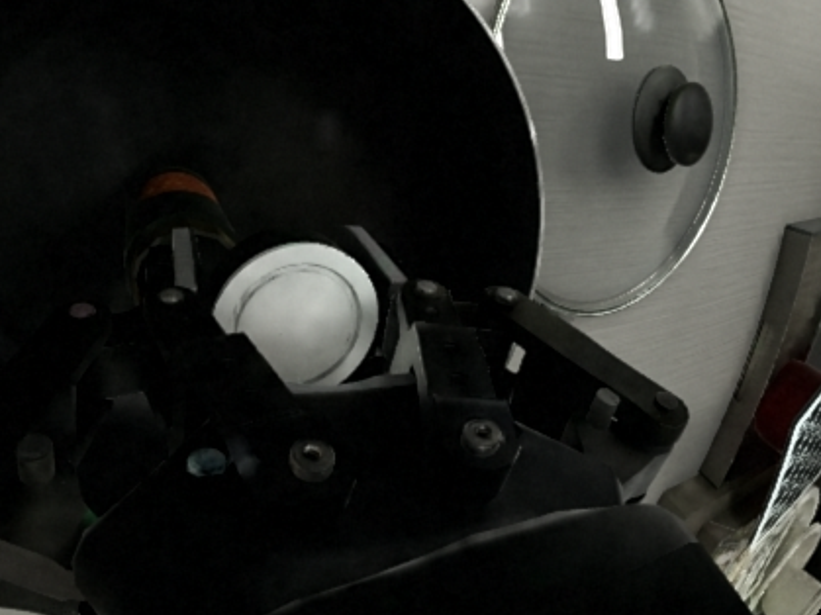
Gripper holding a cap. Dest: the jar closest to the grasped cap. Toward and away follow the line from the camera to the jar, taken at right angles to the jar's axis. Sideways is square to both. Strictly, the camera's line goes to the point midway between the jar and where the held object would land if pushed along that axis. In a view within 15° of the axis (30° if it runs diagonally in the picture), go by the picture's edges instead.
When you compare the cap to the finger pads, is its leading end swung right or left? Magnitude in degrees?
left, 1.1 degrees
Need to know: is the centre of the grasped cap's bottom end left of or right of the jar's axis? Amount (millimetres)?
right, 21.6 mm
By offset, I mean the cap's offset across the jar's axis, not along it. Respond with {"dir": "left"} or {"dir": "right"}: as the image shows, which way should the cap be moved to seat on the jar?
{"dir": "left"}
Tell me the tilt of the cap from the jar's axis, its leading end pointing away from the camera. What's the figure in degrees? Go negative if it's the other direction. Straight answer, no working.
3.1
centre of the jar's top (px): (189, 284)
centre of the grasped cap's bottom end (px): (281, 304)
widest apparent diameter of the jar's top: 117 px
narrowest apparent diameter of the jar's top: 105 px
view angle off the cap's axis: 26.2 degrees
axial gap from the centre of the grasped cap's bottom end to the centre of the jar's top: 35.8 mm
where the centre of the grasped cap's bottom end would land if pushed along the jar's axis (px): (253, 254)
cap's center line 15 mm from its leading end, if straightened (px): (297, 332)
